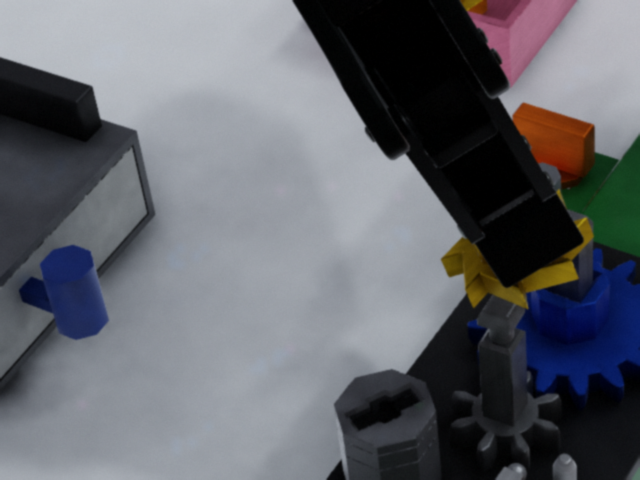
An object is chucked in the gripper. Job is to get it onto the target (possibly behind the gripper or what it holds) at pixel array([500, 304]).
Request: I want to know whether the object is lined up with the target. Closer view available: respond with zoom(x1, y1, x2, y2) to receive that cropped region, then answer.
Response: zoom(440, 160, 640, 360)
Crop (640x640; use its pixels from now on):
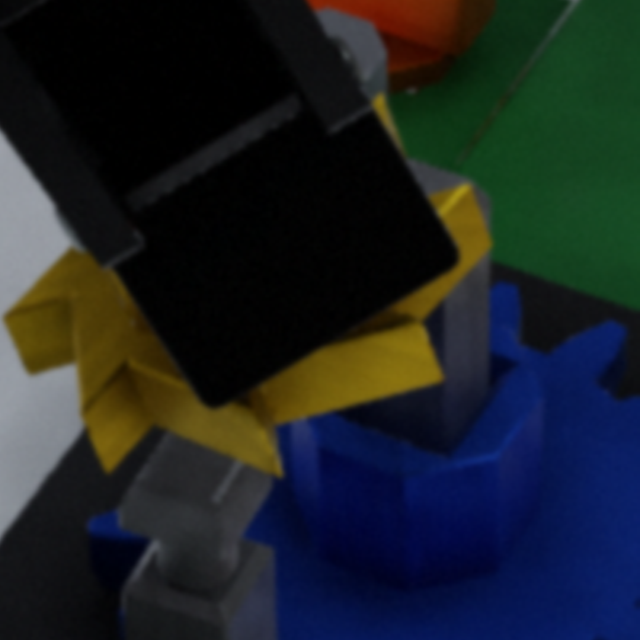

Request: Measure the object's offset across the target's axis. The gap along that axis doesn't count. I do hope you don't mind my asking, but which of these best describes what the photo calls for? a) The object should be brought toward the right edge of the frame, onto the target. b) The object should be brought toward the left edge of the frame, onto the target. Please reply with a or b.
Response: b

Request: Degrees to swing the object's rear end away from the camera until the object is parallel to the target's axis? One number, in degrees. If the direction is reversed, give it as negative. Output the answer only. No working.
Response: -2

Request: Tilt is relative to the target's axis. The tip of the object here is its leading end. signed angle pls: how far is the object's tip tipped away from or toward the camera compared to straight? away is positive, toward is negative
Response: -2°

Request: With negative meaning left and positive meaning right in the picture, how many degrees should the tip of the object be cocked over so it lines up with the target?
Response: -15°

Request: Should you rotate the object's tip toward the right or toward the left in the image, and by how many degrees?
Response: Toward the left, 15°
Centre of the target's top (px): [193, 462]
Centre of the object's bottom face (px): [259, 313]
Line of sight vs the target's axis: 44°
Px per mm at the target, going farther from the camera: 10.8
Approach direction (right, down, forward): [0.10, 0.71, 0.69]
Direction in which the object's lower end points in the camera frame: [0.36, 0.70, 0.62]
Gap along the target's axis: 14.5 mm
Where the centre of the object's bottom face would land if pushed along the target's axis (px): [263, 466]
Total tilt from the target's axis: 15°
